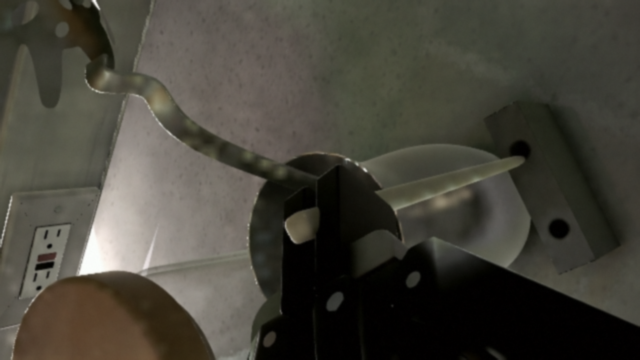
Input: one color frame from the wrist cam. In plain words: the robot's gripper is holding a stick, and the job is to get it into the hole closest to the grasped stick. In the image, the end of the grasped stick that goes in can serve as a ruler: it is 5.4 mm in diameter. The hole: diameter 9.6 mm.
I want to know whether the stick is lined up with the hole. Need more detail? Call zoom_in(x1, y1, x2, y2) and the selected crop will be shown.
zoom_in(470, 90, 570, 190)
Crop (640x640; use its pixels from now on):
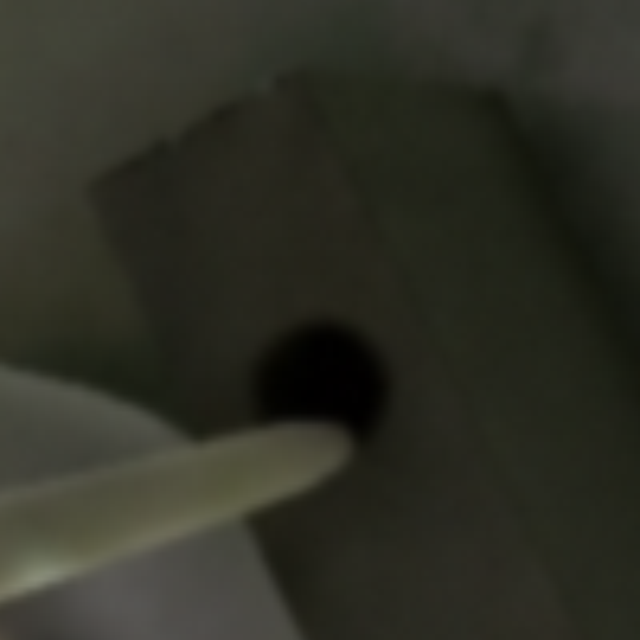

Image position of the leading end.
[338, 443]

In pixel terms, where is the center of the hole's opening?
[320, 388]

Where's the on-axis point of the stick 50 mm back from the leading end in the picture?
[183, 490]

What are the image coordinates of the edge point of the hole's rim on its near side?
[381, 384]

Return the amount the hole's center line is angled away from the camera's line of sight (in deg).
19°

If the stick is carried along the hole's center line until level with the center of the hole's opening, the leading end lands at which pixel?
[348, 442]

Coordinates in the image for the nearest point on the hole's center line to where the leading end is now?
[310, 389]

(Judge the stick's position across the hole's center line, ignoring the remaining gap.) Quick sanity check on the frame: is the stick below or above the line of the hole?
Below

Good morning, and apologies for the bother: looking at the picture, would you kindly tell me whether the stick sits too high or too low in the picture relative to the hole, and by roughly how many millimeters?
Too low, by 4.4 mm

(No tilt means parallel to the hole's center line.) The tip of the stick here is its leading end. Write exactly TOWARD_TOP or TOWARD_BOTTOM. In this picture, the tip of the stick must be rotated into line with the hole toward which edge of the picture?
TOWARD_BOTTOM

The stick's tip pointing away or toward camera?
away

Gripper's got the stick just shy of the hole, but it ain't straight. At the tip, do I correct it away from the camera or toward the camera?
Toward

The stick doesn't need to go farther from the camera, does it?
Yes, it does.

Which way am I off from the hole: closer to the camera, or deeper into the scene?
Closer to the camera.
